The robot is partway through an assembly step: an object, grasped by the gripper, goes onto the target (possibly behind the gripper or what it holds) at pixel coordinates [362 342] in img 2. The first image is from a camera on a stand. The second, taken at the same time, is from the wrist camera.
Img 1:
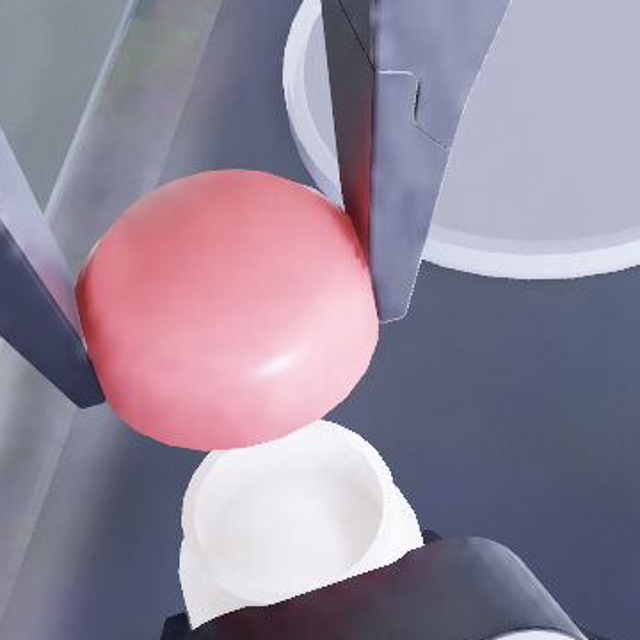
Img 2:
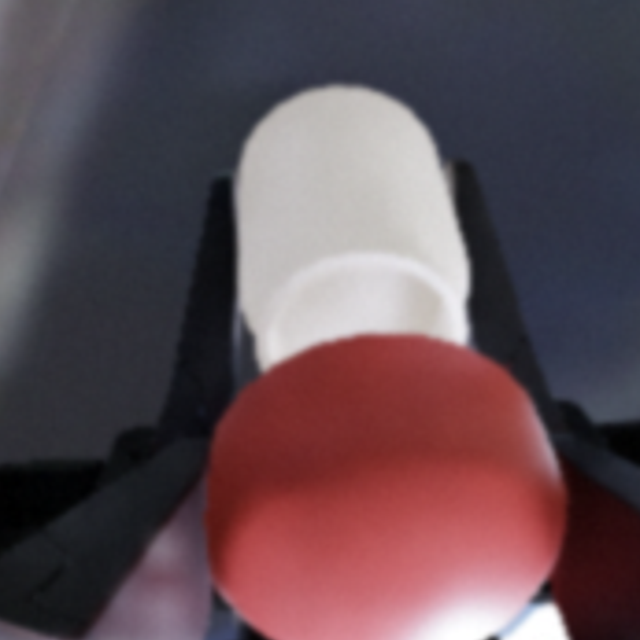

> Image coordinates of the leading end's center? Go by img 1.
(234, 335)
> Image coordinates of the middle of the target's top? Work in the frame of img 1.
(288, 507)
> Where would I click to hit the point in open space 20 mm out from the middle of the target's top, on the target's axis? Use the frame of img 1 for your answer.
(271, 438)
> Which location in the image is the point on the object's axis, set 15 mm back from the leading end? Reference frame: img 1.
(215, 264)
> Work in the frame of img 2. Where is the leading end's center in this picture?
(378, 476)
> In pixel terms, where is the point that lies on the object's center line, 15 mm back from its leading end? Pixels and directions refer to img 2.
(390, 564)
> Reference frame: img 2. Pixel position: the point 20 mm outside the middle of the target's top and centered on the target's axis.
(373, 429)
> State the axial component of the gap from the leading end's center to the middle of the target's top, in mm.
36.6 mm
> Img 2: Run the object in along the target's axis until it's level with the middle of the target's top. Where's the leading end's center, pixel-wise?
(355, 303)
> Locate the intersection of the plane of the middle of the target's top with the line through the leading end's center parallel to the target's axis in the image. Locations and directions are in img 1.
(268, 470)
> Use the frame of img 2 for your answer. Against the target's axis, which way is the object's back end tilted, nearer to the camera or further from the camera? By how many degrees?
Nearer, 6°
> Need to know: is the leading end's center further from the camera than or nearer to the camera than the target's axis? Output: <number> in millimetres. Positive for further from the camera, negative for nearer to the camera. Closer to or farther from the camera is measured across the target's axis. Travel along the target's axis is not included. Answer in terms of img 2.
-7.8
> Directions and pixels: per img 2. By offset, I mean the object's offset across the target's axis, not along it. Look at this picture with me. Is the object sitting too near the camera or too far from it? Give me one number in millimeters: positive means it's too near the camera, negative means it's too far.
+7.8 mm
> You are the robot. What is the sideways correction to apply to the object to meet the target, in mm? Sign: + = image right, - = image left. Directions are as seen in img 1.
+1.6 mm
